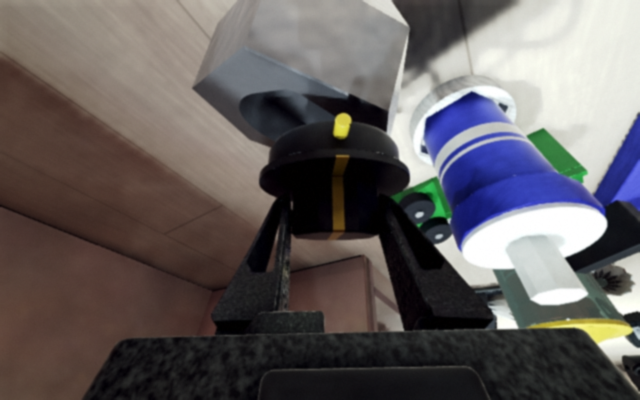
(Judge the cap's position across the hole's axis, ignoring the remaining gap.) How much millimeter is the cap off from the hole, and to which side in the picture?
24.9 mm to the right
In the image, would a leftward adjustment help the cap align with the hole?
Yes
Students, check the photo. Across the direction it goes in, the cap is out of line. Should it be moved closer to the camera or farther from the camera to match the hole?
Farther
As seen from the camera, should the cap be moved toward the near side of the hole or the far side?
far
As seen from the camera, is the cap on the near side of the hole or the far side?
near
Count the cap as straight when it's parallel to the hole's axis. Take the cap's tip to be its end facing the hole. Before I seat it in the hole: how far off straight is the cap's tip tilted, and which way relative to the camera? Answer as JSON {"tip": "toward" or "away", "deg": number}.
{"tip": "away", "deg": 8}
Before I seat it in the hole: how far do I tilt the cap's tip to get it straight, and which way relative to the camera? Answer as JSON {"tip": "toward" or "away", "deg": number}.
{"tip": "toward", "deg": 8}
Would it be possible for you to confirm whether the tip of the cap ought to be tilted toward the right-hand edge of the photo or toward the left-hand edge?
It ought to be tilted toward the right-hand edge.
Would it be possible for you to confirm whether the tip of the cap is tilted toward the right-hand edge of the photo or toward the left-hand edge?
It is tilted toward the left-hand edge.
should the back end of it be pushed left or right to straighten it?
left
